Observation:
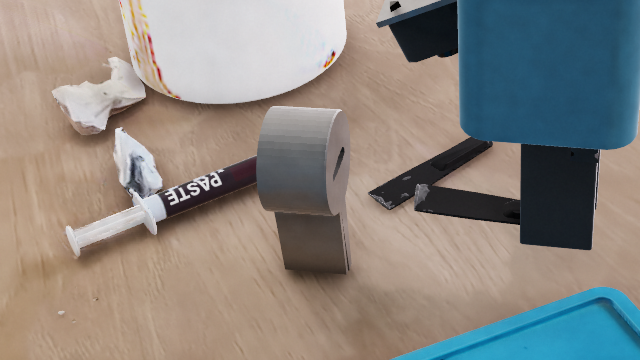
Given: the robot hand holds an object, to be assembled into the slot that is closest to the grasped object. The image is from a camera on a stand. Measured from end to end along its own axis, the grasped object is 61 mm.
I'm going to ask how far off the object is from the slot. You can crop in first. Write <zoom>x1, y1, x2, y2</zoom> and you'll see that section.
<zoom>290, 30, 590, 330</zoom>
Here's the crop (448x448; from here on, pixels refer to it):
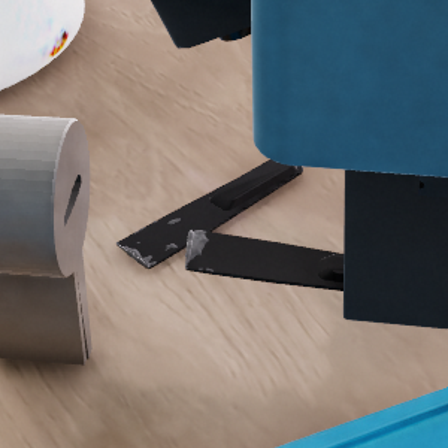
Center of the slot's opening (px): [72, 198]
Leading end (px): [184, 248]
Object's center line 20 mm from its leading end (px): [269, 260]
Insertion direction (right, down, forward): [-0.97, -0.07, 0.24]
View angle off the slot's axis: 77°
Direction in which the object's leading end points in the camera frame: [-0.97, -0.14, 0.19]

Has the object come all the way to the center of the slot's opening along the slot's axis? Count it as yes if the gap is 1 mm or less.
No
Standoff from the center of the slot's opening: 27 mm
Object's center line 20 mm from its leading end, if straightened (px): [269, 253]
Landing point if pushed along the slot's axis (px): [73, 240]

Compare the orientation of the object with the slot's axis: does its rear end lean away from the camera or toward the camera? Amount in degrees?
3° away

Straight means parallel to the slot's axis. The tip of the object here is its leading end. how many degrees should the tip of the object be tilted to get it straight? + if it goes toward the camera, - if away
-3°

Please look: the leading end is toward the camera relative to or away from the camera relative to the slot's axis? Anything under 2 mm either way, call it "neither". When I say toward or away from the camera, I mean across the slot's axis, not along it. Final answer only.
Away

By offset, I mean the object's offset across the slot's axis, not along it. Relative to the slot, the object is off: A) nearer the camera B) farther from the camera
B

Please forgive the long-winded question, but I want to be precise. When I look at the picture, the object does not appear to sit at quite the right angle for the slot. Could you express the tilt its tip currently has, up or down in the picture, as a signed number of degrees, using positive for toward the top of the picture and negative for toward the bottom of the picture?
+4°

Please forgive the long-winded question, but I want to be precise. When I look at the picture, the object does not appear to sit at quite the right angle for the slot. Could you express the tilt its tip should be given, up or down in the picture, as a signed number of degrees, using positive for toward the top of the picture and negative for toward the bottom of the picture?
-4°
